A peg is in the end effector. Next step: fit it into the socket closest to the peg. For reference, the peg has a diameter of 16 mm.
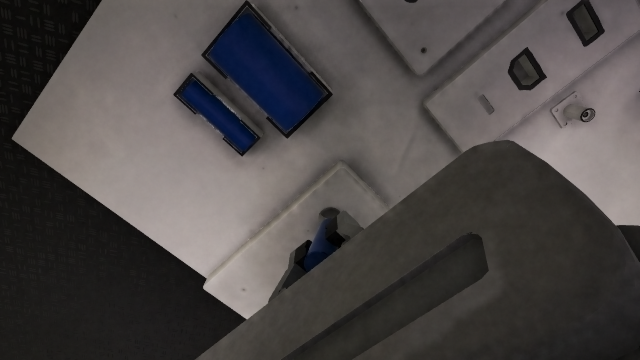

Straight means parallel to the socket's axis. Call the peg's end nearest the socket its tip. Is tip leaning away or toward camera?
away

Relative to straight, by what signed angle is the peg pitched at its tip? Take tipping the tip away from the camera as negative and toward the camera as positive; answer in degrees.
-10°

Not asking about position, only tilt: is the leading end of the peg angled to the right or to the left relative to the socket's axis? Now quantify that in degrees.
9° right

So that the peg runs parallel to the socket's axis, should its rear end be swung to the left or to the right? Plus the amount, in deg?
9° right
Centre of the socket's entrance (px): (330, 217)
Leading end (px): (331, 229)
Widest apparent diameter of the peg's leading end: 24 px
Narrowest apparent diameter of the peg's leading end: 22 px
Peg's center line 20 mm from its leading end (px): (326, 241)
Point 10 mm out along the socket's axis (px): (330, 225)
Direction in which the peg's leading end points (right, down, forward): [0.17, -0.23, 0.96]
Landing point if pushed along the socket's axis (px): (330, 220)
